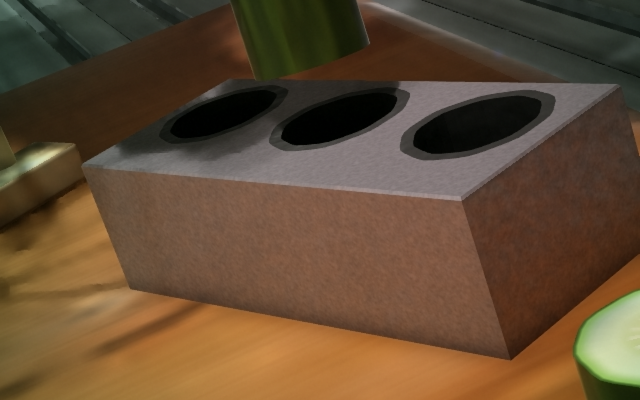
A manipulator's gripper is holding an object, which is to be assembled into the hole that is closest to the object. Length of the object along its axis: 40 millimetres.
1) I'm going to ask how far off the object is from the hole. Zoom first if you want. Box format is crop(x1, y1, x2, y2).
crop(230, 0, 460, 230)
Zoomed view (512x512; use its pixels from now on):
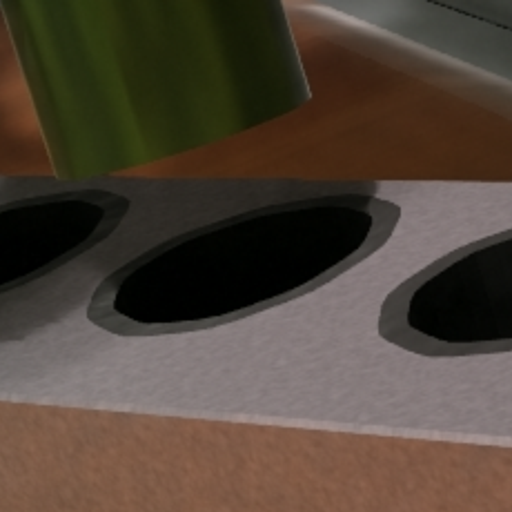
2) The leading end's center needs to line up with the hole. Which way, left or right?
Right
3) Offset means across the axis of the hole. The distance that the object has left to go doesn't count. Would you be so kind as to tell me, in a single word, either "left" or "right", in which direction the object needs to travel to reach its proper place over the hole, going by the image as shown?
right
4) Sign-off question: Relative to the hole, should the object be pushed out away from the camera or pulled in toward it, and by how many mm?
In toward the camera, 2.8 mm
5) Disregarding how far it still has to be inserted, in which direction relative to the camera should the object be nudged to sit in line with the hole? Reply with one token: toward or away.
toward
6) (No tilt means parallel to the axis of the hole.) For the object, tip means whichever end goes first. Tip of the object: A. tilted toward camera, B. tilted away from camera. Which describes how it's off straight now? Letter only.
A
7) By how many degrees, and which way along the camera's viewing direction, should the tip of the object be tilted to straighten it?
10° away from the camera
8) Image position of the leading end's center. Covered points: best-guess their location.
(181, 138)
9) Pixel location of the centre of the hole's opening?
(241, 263)
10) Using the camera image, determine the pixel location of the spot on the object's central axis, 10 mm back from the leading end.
(152, 44)
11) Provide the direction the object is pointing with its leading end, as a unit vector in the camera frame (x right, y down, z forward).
[0.30, 0.94, 0.18]
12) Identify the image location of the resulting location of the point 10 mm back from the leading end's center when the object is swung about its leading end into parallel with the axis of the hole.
(151, 47)
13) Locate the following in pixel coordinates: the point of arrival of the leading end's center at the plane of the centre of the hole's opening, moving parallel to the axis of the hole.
(223, 260)
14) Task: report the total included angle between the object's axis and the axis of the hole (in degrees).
10°
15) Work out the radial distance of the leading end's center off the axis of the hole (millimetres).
3.2 mm
